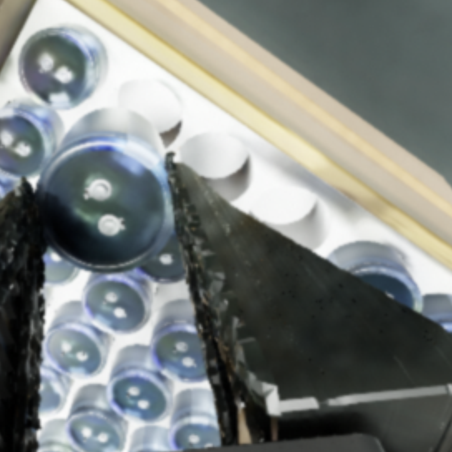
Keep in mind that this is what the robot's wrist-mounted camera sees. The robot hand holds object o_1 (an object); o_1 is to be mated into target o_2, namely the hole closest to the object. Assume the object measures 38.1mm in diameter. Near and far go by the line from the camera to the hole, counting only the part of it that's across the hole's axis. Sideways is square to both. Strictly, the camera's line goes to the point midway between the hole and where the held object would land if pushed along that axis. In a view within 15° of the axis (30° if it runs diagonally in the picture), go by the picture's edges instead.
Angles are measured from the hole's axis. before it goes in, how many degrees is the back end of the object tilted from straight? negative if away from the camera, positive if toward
+11°

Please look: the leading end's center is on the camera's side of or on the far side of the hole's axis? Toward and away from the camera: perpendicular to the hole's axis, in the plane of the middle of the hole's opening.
camera's side

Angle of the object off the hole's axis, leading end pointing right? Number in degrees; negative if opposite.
-6

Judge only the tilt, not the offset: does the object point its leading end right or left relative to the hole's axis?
left

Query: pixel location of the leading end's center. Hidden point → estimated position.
[112, 157]

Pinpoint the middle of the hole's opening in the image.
[142, 118]

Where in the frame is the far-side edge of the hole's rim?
[124, 150]

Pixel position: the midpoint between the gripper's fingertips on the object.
[103, 188]

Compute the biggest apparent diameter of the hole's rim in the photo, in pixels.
79

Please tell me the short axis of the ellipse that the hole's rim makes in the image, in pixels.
74

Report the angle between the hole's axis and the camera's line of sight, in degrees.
19

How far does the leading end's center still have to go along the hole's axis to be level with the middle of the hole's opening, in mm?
Unclear at this size: roughly 42 to 65 mm. A closer look would settle it.

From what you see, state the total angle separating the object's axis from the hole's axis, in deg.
12
